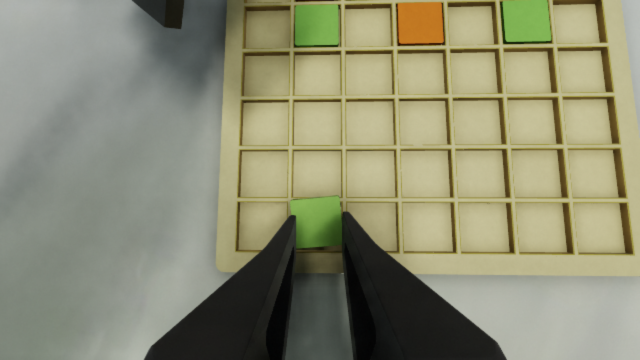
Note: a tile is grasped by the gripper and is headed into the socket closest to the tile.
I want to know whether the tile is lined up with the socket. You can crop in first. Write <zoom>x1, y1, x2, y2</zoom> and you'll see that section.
<zoom>270, 160, 390, 280</zoom>
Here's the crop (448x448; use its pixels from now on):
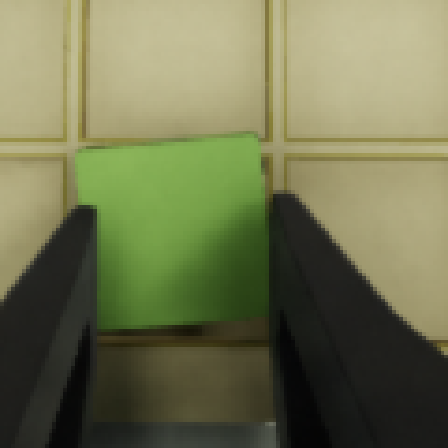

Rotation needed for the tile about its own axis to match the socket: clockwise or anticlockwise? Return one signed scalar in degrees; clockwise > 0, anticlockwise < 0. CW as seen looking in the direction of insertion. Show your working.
Across its leading end, its midline runs from (87, 234) to (267, 219)
Matched to the socket, that would run from (87, 226) to (267, 227)
So it's rolled about 5° anticlockwise
Answer: 5

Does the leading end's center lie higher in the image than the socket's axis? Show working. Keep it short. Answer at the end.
Leading end at (176, 227), socket at (174, 249)
Gap along the axis ≈ 3.3 mm
Pushed straight in, it lands at (177, 225)
Its miss has a component of 24.4 px toward the top of the picture
Scale that way ≈ 7.15 px/mm
Offset = 24.4 / 7.15 = 3.4 mm
Answer: yes
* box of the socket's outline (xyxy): [79, 157, 269, 343]
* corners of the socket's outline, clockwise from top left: (82, 157), (268, 157), (269, 343), (79, 342)
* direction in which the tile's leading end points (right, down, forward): [0.05, -0.09, 0.99]
